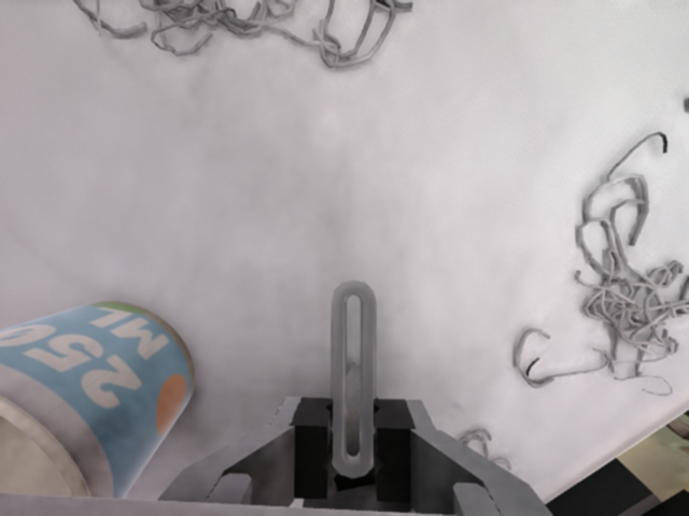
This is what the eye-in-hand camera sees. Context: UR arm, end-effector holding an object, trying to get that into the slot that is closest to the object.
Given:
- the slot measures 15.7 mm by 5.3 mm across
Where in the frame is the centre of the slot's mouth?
[356, 478]

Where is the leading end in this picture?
[352, 475]

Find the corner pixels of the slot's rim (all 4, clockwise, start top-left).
[333, 475], [380, 465], [382, 482], [332, 492]

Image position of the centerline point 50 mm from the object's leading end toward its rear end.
[353, 311]

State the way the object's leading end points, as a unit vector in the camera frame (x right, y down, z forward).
[-0.01, 1.00, -0.05]

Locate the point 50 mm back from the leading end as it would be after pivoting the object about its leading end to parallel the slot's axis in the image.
[302, 330]

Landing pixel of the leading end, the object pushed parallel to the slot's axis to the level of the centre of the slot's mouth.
[355, 483]

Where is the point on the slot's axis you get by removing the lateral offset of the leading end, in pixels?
[354, 470]

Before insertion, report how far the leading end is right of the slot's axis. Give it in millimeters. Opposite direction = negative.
-0.9

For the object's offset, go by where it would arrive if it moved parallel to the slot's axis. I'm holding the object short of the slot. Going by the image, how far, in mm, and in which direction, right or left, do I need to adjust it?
0.9 mm, right

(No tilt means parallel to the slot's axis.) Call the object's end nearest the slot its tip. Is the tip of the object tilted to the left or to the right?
The tip is tilted to the left.

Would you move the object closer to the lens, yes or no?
No

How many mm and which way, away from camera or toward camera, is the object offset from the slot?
1.3 mm toward the camera.

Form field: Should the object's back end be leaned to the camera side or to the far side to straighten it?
The back end should be leaned 9.3° to the camera side.

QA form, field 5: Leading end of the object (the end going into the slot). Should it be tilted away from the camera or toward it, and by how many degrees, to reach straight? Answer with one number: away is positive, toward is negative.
9.3°

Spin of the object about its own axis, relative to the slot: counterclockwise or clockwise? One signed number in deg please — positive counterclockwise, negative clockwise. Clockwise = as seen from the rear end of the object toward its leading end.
1.1
